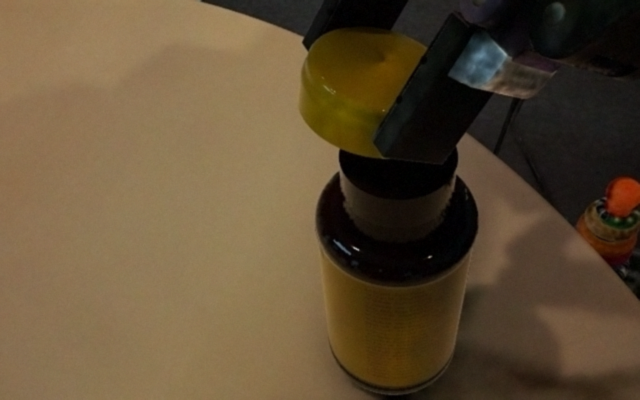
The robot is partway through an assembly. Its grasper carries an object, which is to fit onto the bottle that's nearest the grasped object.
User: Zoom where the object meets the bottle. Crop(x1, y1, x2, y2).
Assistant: crop(250, 0, 520, 270)
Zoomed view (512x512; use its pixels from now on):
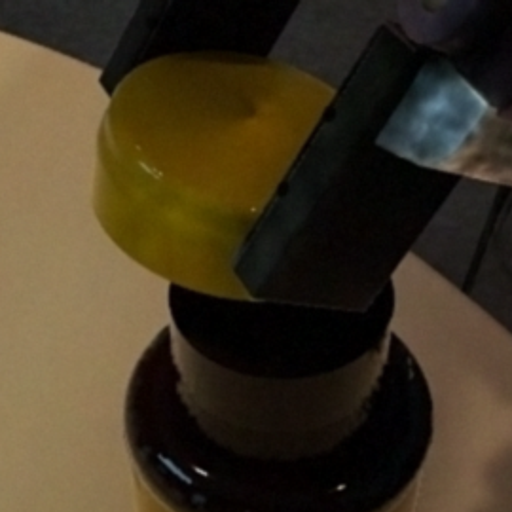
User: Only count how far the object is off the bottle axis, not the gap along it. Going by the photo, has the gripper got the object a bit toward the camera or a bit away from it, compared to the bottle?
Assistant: A bit away from the camera, 10 mm.
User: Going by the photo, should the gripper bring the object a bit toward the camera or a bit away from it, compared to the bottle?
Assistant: A bit toward the camera, 10 mm.
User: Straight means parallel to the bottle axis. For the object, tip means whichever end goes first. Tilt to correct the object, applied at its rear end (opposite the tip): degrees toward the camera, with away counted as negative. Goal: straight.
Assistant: 4°
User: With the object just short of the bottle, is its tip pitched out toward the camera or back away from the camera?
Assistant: Out toward the camera
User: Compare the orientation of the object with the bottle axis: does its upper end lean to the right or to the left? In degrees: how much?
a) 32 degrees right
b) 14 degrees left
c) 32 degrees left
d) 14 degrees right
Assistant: d
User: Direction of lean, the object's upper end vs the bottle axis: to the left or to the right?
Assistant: right
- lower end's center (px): (224, 206)
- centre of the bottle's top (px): (280, 292)
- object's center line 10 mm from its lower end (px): (240, 151)
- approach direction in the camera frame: [0.07, 0.65, 0.76]
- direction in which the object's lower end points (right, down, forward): [-0.17, 0.68, 0.71]
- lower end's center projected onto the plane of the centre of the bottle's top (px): (225, 246)
